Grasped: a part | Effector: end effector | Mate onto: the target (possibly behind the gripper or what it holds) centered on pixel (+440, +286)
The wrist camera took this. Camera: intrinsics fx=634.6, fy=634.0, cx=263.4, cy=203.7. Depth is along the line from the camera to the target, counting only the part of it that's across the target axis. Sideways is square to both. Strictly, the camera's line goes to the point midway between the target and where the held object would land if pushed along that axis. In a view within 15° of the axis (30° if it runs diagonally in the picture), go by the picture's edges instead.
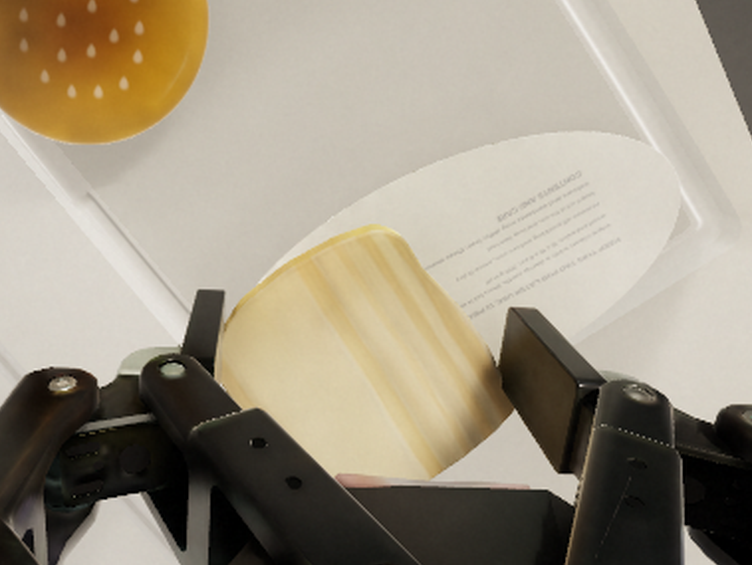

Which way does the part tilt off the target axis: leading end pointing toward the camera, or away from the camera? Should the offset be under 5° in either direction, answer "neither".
neither
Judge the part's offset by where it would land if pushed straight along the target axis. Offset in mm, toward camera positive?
-2 mm
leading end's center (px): (356, 365)
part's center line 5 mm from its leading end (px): (359, 373)
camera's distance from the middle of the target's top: 19.9 cm
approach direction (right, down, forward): [0.07, -0.21, 0.98]
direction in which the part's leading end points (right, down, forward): [-0.01, -0.17, 0.99]
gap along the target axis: 28 mm
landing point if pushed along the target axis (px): (349, 323)
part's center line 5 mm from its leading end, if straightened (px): (357, 374)
